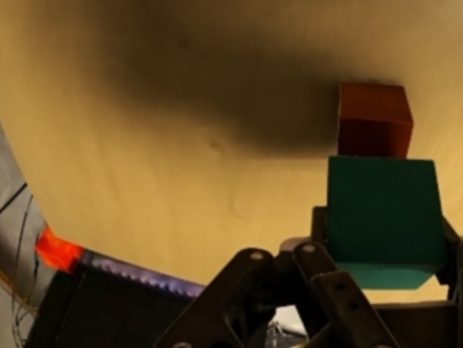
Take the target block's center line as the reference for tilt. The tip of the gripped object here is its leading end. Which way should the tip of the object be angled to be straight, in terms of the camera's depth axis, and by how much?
Away from the camera, 14°
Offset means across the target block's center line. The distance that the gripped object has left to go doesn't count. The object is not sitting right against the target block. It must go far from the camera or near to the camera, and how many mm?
Near to the camera, by 7 mm.
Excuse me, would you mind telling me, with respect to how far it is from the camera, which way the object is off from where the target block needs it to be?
Too far from the camera
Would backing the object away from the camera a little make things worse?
Yes
